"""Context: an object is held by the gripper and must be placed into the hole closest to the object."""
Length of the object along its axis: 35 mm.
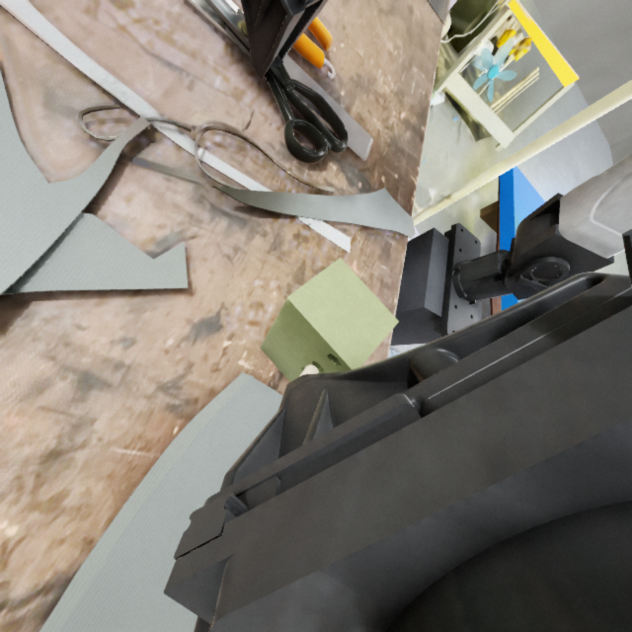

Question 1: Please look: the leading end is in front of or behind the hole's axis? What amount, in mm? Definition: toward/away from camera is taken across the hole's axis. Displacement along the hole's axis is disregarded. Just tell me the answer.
behind, 3.8 mm
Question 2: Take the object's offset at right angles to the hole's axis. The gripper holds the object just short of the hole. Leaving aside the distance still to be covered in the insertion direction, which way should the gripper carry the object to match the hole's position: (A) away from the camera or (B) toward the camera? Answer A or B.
B
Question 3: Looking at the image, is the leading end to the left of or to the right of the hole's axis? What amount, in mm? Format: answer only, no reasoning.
left, 1.5 mm
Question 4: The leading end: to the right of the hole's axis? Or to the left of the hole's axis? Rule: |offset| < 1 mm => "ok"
left
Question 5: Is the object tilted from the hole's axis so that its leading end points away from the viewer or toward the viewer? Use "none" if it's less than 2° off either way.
away
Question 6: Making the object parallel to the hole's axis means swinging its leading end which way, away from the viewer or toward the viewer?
toward
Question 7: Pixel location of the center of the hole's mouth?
(318, 367)
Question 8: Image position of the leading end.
(313, 368)
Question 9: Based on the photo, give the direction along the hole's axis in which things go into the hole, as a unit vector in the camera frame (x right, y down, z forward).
[0.67, -0.58, 0.47]
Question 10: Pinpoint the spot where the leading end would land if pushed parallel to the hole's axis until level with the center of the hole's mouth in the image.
(314, 366)
